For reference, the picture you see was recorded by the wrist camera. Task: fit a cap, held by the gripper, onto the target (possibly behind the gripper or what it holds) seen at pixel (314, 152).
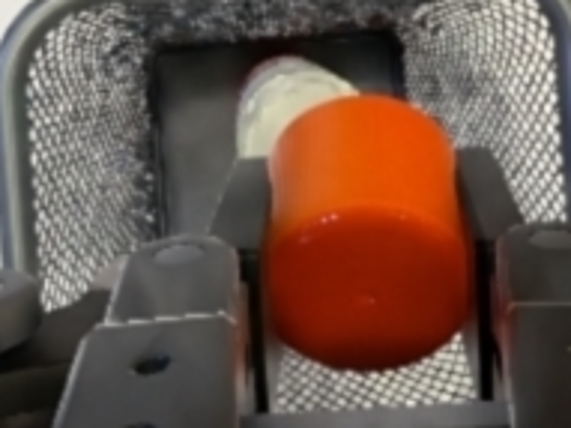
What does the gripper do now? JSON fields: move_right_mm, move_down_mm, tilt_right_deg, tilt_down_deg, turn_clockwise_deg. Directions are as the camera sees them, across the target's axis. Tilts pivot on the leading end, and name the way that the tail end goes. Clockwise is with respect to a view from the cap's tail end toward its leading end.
{"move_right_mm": -4.5, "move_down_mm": 0.8, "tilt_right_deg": 5, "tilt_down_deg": -28, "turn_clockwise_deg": 0}
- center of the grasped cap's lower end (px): (361, 174)
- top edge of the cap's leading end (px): (363, 93)
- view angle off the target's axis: 9°
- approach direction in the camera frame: [-0.10, 0.02, 0.99]
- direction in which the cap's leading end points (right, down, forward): [0.00, -0.44, 0.90]
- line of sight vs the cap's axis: 37°
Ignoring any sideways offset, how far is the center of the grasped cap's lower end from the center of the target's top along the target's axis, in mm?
Can't tell exactly when looking along the axis: about 15 to 33 mm. A side view would help.
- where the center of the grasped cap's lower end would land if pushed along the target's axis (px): (340, 147)
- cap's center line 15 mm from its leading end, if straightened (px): (376, 193)
